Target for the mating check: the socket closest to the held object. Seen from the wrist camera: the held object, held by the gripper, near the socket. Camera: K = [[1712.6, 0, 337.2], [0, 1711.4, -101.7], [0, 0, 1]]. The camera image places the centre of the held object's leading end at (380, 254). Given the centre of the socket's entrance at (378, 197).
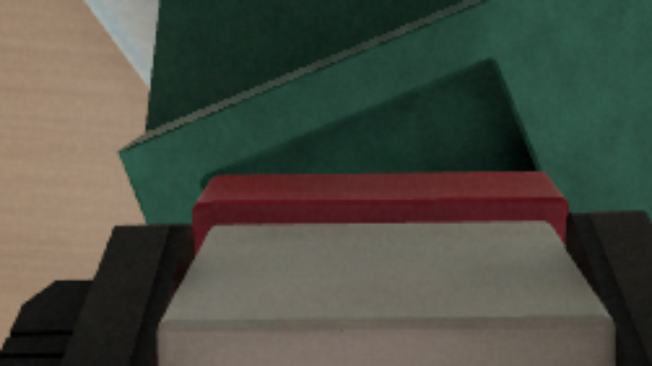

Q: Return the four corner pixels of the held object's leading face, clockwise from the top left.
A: (210, 174), (547, 170), (550, 335), (212, 339)
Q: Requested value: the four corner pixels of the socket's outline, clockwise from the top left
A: (196, 178), (494, 55), (561, 216), (262, 340)
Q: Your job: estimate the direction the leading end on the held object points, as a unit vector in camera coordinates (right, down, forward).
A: [0.02, 0.02, 1.00]
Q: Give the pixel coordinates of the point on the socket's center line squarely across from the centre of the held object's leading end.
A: (379, 233)
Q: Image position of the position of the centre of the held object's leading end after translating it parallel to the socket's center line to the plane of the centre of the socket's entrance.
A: (379, 215)
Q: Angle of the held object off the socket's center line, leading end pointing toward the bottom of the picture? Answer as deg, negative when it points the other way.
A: -1
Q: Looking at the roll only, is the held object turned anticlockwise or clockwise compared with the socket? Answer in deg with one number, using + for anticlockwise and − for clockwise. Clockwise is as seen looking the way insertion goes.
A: -22
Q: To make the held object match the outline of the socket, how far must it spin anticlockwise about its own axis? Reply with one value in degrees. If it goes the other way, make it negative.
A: 22
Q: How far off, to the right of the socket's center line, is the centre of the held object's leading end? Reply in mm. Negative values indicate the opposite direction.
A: 0
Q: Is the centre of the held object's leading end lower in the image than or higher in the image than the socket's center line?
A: lower
